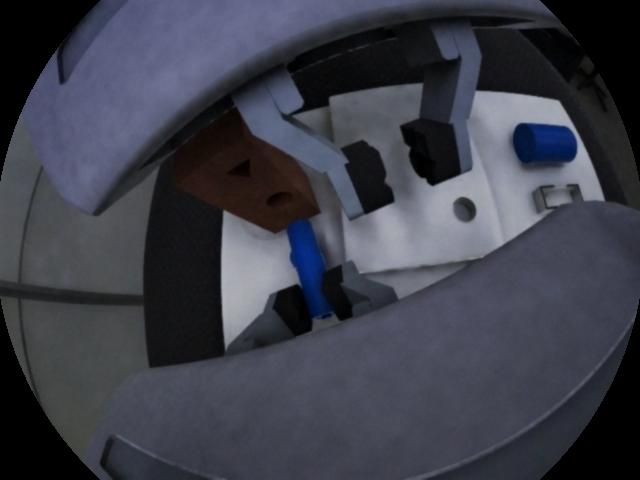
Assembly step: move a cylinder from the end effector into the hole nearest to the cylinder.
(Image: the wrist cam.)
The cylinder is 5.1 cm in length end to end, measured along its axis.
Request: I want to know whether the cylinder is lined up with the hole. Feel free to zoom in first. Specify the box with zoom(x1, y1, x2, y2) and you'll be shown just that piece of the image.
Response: zoom(200, 170, 390, 360)
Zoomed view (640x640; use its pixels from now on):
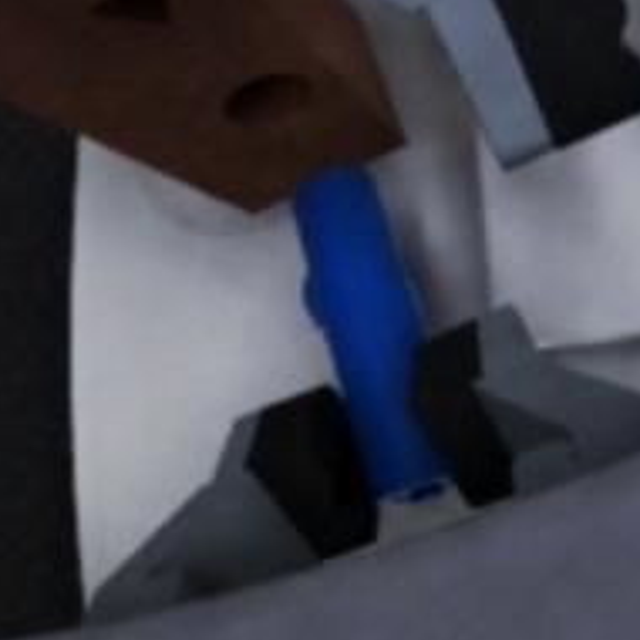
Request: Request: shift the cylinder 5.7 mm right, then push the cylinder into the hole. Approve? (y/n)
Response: No. That move goes the wrong way. Tilt the cylinder's rear end 11.0° away from the camera, pivoting on its leading end. Shift the cylinder 5.7 mm left. Then guide it straight in.
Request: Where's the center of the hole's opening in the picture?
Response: (269, 99)
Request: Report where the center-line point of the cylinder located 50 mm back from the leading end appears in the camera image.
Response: (425, 491)
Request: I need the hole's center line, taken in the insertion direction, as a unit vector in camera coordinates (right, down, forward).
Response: [-0.32, -0.90, 0.28]
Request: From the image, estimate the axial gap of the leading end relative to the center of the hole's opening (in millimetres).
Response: 19.7 mm
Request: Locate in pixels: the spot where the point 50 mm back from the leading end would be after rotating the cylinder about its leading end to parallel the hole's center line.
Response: (433, 492)
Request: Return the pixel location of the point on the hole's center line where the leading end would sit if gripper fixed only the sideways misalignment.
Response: (299, 201)
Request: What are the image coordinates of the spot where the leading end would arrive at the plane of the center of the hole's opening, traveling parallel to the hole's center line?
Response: (300, 89)
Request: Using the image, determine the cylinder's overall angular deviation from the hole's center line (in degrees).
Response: 11.1°
